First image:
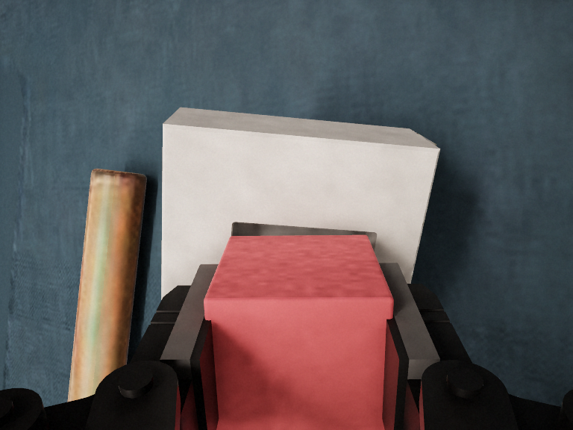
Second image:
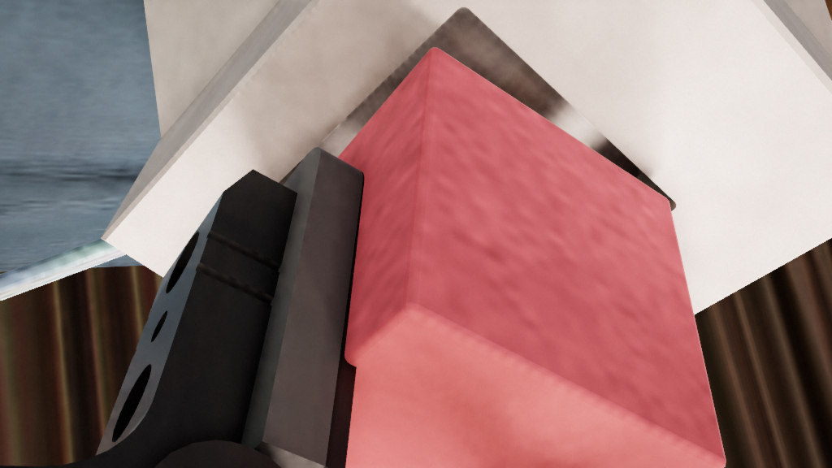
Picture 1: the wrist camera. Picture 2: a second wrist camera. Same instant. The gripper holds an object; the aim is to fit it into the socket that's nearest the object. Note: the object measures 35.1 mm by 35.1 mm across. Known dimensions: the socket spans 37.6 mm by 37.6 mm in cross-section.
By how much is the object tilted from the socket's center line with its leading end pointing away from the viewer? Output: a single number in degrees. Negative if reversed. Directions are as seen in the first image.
5
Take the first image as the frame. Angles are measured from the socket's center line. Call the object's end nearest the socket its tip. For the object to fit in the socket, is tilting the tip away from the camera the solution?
No
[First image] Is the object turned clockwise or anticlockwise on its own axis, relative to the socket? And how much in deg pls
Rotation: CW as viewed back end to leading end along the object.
anticlockwise, 7°
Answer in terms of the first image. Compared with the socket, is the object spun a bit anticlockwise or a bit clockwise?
anticlockwise
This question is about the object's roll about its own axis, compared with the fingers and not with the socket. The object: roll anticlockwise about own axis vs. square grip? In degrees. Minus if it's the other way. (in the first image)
0
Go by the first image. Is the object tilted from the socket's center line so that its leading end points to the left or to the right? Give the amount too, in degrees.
right, 4°
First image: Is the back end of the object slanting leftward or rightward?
It slants leftward.
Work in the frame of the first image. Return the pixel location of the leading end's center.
[299, 297]
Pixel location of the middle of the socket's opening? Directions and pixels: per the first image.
[297, 291]
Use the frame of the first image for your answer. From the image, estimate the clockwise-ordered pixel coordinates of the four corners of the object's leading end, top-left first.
[229, 235], [367, 234], [363, 355], [236, 355]
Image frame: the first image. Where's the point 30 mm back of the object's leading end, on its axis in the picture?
[299, 365]
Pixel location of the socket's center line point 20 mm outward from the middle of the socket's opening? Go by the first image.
[303, 335]
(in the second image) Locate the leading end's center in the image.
[464, 214]
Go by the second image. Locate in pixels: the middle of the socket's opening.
[465, 202]
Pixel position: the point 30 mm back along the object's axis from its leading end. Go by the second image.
[456, 425]
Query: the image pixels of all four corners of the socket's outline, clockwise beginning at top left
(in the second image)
[261, 198], [463, 3], [679, 206], [466, 344]
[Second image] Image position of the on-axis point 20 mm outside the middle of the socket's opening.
[457, 314]
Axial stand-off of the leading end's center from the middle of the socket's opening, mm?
2.7 mm
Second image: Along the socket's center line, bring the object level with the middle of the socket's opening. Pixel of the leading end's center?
[465, 200]
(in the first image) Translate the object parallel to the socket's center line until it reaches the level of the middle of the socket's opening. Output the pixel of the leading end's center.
[298, 292]
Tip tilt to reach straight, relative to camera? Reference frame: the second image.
6° away from the camera.
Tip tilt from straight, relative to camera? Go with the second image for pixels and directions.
6° toward the camera.
